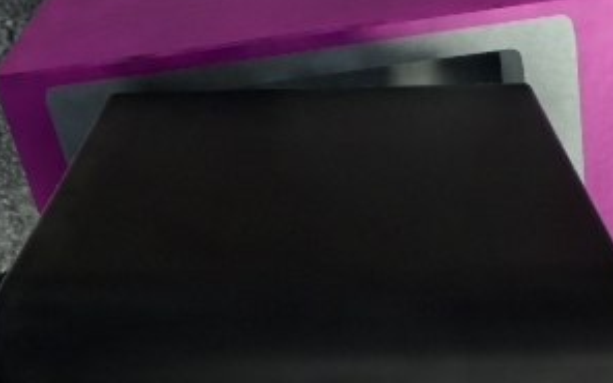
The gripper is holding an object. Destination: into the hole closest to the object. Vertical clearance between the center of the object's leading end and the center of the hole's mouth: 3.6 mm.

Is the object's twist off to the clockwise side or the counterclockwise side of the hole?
clockwise
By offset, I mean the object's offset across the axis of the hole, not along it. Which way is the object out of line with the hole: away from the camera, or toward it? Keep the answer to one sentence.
It is out of line away from the camera.
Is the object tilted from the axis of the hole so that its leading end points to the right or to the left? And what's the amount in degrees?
right, 1 degree
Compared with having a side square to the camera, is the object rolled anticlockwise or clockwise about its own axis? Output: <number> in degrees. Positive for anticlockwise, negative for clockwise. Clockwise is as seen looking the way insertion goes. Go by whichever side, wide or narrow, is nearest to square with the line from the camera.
3
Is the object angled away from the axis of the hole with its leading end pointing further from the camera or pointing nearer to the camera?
further
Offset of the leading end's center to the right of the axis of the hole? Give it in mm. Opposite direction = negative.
0
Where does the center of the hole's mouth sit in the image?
[325, 176]
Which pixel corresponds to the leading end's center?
[323, 193]
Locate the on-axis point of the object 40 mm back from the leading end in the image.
[319, 349]
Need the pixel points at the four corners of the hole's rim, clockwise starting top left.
[98, 105], [522, 47], [539, 242], [153, 289]
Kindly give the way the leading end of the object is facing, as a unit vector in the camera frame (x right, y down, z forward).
[0.03, -0.27, 0.96]
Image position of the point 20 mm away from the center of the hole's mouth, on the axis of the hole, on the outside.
[325, 253]
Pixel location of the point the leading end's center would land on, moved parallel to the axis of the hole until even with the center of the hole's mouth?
[323, 180]
